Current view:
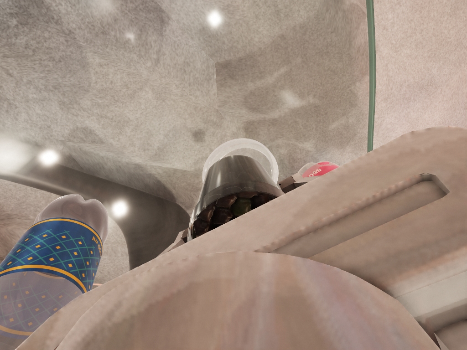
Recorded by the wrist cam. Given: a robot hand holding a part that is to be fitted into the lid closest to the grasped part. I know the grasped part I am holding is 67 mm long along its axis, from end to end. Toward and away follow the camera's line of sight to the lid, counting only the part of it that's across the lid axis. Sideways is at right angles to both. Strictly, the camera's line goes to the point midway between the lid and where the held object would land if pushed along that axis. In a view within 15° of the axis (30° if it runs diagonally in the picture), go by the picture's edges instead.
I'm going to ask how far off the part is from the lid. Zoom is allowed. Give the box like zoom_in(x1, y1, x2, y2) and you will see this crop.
zoom_in(120, 90, 290, 260)
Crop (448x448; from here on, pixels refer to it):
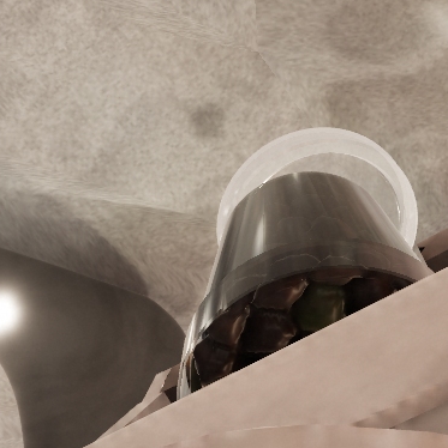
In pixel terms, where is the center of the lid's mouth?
[324, 236]
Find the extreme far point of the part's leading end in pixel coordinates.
[343, 308]
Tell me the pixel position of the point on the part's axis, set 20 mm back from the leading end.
[312, 282]
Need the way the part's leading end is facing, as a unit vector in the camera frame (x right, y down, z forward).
[-0.07, -0.45, 0.89]
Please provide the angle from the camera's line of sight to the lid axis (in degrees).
30
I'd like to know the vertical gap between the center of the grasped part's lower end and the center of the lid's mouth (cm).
2.41
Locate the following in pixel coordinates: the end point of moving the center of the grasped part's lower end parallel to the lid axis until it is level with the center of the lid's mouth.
[287, 215]
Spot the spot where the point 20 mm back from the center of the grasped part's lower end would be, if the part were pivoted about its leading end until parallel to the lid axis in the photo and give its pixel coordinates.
[324, 279]
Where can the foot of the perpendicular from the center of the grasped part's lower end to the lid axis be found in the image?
[345, 269]
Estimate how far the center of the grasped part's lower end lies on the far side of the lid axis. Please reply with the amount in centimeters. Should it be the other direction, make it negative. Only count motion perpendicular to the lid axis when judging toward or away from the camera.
-1.39
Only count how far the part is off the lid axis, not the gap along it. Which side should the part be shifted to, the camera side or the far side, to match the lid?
The far side, 13.9 mm.
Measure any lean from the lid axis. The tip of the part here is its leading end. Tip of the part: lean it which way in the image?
Left
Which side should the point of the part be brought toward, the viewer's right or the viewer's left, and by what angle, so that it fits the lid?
The viewer's left, 9°
